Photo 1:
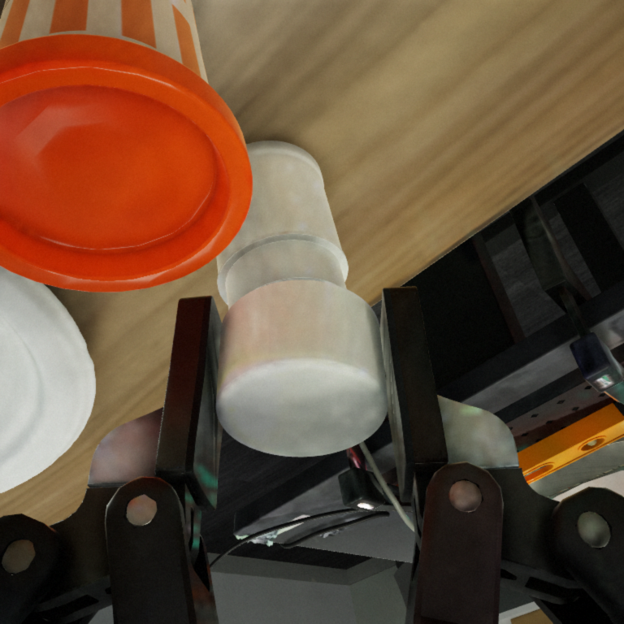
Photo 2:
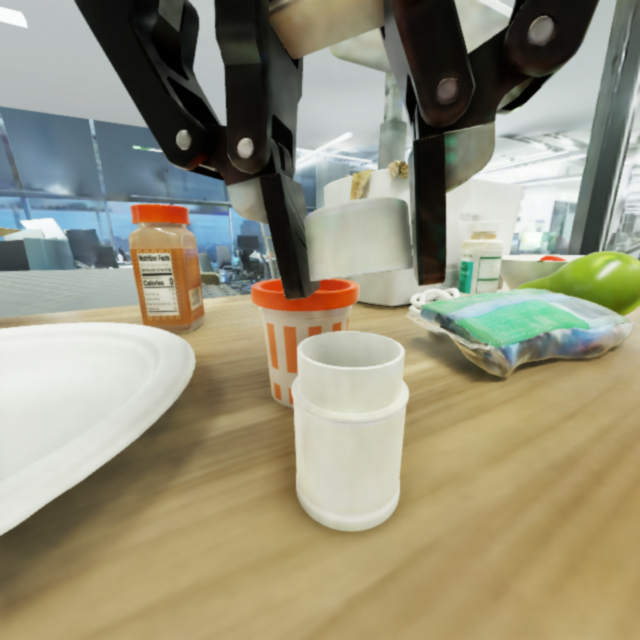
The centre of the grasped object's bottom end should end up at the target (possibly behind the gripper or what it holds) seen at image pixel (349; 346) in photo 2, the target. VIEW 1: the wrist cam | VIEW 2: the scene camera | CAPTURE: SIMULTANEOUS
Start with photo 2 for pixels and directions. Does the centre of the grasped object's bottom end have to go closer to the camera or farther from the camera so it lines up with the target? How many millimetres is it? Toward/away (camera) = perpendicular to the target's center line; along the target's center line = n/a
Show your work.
Photo 2: leading end at (360, 275), target at (349, 346)
Photo 1: leading end at (300, 335), target at (290, 317)
Let g be the gap along the axis, d the offset away from photo 2's camera, and s the offset to the right in photo 2
s ≈ 2.9 mm
In photo 2 it looks 22.7 mm out along the axis: 0.94 g + 0.34 d - 0.01 s = 22.7
In photo 1 it looks 3.9 mm out along the axis: 0.81 g - 0.58 d - 0.05 s = 3.9
Solving: g = 17.7 mm, d = 17.8 mm
Answer: 17.8 mm closer
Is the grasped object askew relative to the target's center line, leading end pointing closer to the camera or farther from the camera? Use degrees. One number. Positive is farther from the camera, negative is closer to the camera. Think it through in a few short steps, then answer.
If it were straight, the grasped object would be seen about 84° from end-on
It's seen about 91° from end-on
Its rear end leans 91 - 84 = 7° farther from the camera, so its leading end points closer to the camera
Answer: -7
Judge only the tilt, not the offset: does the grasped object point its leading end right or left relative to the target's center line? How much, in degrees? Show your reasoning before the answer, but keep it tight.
Leading end at (360, 275)
20 mm back along its center line: (354, 211)
If it were straight, that would be at (362, 209)
The difference has a component of 7.8 px left
At about 3.27 px/mm, that's 7.8 / 3.27 = 2.4 mm
Its rear end leans asin(2.4 / 20) = 7° that way, so its leading end points right
Answer: 7° right
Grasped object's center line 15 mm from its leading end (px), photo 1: (301, 395)
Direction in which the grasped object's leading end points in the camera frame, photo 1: [-0.03, -0.74, 0.67]
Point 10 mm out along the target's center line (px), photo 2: (350, 311)
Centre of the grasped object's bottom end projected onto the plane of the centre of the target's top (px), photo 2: (359, 328)
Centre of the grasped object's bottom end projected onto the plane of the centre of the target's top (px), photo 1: (288, 269)
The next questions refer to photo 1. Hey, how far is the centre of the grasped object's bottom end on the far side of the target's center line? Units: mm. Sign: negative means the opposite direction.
-17.9
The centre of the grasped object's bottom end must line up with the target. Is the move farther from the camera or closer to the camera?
Farther
